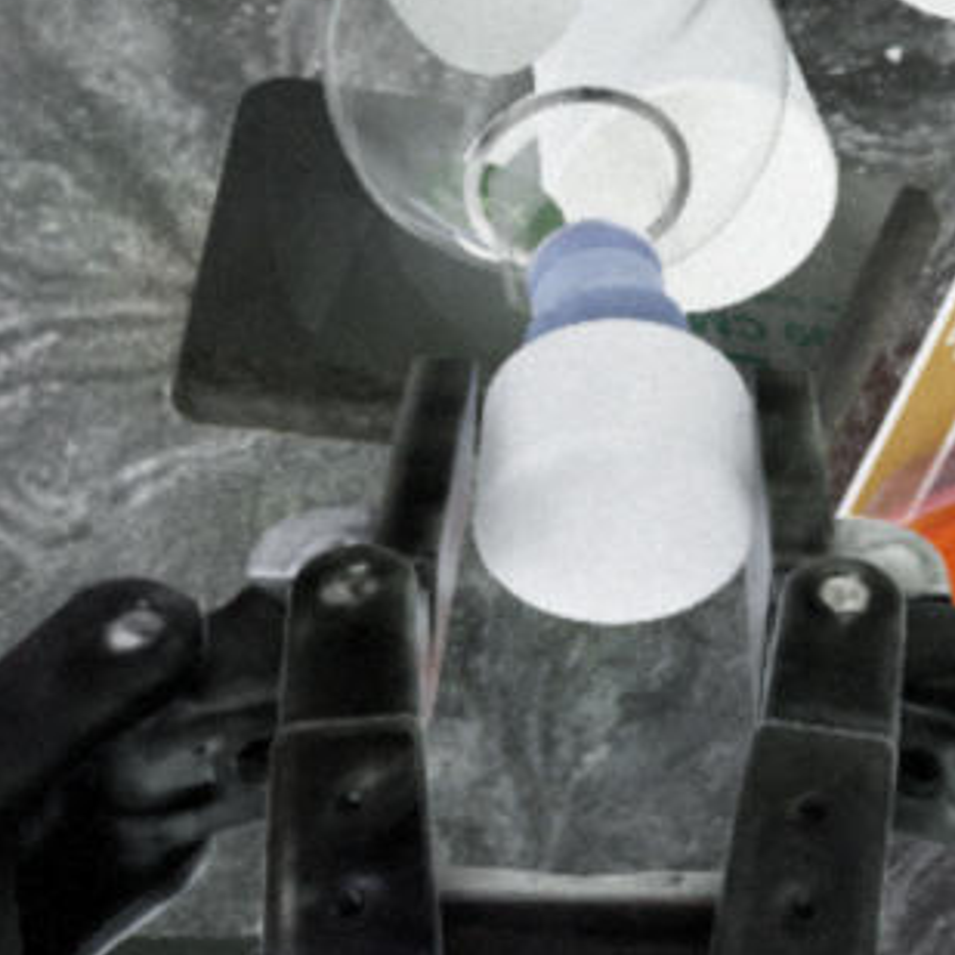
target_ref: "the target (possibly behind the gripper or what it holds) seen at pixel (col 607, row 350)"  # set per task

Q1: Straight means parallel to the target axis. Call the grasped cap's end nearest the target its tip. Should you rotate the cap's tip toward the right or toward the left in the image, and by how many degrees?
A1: Toward the left, 8°
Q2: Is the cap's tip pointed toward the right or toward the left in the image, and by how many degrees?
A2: Toward the right, 8°
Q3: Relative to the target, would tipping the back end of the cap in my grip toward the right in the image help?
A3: Yes
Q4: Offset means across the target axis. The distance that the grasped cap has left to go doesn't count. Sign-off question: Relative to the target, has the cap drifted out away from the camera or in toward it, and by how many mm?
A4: Out away from the camera, 2.3 mm
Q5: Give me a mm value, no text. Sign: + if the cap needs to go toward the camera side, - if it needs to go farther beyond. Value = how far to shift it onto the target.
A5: 2.3
